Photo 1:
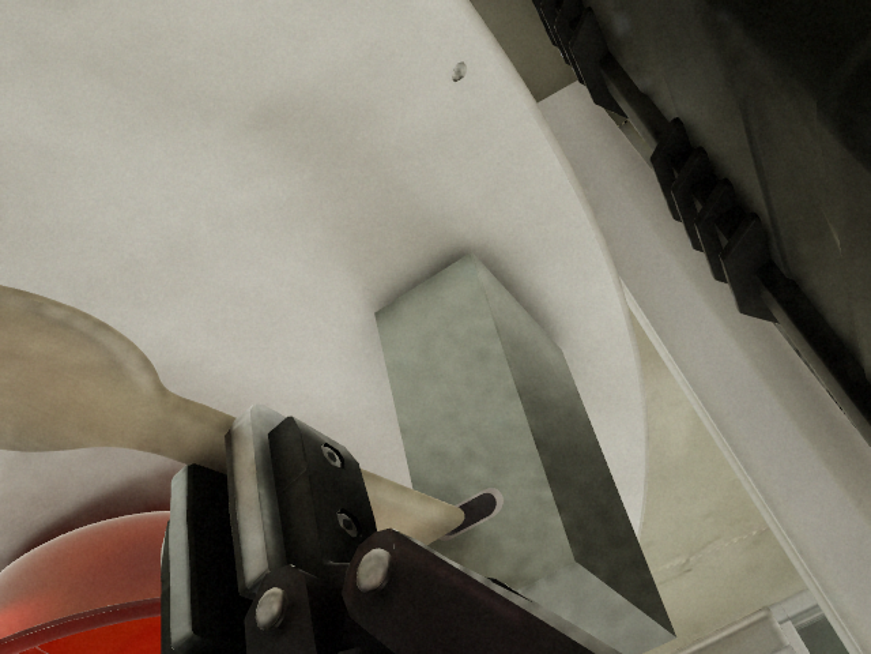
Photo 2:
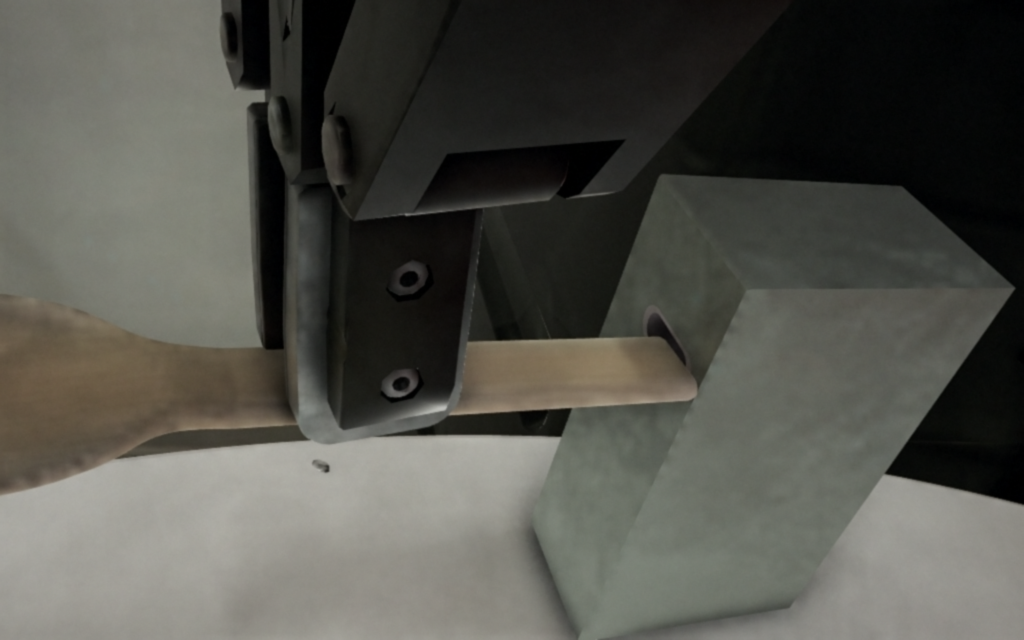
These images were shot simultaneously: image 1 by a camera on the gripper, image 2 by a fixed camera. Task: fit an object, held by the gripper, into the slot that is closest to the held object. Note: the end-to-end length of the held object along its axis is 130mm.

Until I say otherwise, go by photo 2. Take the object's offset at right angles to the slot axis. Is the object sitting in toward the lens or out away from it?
in
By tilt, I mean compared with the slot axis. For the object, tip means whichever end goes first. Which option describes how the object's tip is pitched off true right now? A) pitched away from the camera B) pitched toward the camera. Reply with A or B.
A
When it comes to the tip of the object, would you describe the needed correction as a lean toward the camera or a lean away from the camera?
Toward
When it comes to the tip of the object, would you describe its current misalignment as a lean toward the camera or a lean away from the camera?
Away
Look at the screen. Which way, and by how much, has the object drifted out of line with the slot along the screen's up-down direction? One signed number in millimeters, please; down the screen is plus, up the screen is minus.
+3.8 mm
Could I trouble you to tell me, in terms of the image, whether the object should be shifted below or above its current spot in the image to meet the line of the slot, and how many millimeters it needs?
Above, 3.8 mm
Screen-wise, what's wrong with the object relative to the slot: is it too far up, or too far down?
It's too far down on the screen.
